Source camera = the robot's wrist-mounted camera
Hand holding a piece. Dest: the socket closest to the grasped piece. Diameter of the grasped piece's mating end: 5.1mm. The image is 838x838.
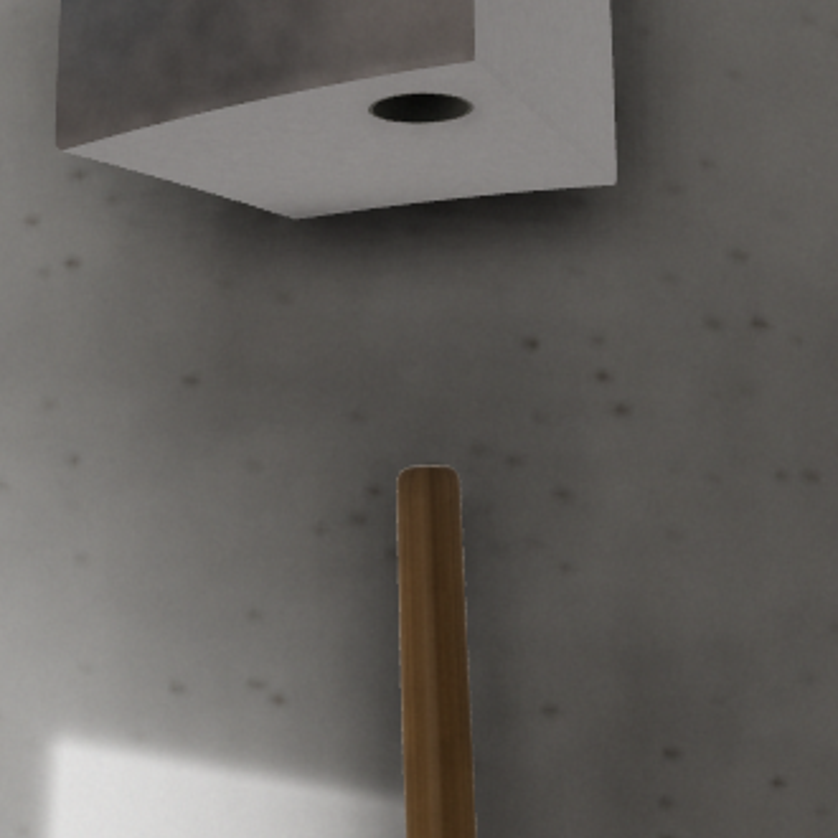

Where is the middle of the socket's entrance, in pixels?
(420, 108)
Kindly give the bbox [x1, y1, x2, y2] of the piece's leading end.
[395, 464, 459, 468]
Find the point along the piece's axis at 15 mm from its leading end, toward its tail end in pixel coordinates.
(435, 684)
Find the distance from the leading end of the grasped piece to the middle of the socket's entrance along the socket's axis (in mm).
25.3
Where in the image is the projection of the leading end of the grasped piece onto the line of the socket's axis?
(427, 465)
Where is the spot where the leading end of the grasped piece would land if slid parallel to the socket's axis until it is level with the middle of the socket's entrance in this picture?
(420, 99)
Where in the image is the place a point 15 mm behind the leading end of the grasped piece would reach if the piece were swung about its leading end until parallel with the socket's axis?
(433, 687)
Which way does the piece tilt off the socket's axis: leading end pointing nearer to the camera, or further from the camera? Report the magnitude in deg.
2° nearer
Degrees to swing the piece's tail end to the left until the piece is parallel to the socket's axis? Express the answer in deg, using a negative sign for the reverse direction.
0
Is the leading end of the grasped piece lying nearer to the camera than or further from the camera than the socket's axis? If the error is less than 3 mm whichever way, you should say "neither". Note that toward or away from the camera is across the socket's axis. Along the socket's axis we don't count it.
neither
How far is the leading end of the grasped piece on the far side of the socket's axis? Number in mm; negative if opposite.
-2.1
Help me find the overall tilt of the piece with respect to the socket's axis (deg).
2
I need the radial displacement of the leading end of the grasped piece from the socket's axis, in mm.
2.1
